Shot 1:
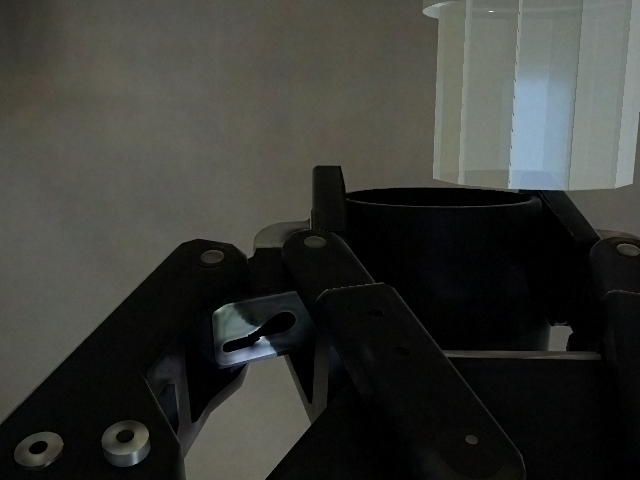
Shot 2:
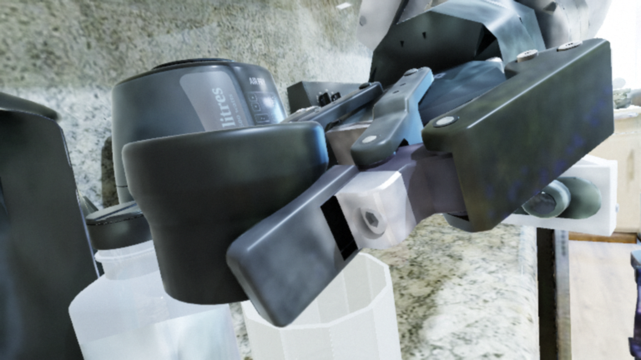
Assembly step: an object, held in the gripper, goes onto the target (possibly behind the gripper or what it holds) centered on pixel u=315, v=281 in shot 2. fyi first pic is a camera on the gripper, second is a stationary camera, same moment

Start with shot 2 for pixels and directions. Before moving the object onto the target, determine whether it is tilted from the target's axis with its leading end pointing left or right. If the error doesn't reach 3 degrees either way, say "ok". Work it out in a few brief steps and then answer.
Leading end at [250, 262]
30 mm back along its center line: [233, 162]
If it were straight, that would be at [229, 163]
The difference has a component of 3.8 px right
At about 3.68 px/mm, that's 3.8 / 3.68 = 1.0 mm
Its rear end leans asin(1.0 / 30) = 2° that way, so its leading end points left
Final answer: ok
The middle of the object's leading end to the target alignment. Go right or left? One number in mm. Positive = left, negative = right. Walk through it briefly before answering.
Leading end at [250, 262], target at [315, 281]
Gap along the axis ≈ 5.1 mm
Pushed straight on, it lands at [253, 278]
Its miss has a component of 60.6 px left
Scale that way ≈ 3.55 px/mm
Offset = 60.6 / 3.55 = 17.1 mm
Final answer: -17.1
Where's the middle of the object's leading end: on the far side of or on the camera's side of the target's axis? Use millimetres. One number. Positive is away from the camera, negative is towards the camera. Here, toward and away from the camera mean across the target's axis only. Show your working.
Shot 2: leading end at [250, 262], target at [315, 281]
Shot 1: leading end at [435, 195], target at [527, 178]
Let g be the gap along the axis, d the offset away from shot 2's camera, and s the offset to the right in shot 2
s ≈ -17.1 mm
In shot 2 it looks 8.7 mm out along the axis: 0.89 g + 0.45 d + 0.05 s = 8.7
In shot 1 it looks -20.1 mm across the axis (right is positive): -0.67 d + 0.74 s = -20.1
Solving: g = 5.1 mm, d = 11.1 mm
Final answer: 11.1
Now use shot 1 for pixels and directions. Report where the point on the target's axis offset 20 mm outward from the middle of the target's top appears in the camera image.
[521, 267]
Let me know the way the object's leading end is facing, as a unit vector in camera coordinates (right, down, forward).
[-0.01, -0.99, -0.17]
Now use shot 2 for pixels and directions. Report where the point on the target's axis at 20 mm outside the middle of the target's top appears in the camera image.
[303, 211]
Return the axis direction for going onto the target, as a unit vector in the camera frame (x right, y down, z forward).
[0.16, 0.97, 0.17]
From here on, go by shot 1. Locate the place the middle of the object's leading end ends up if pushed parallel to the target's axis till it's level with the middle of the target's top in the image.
[436, 173]
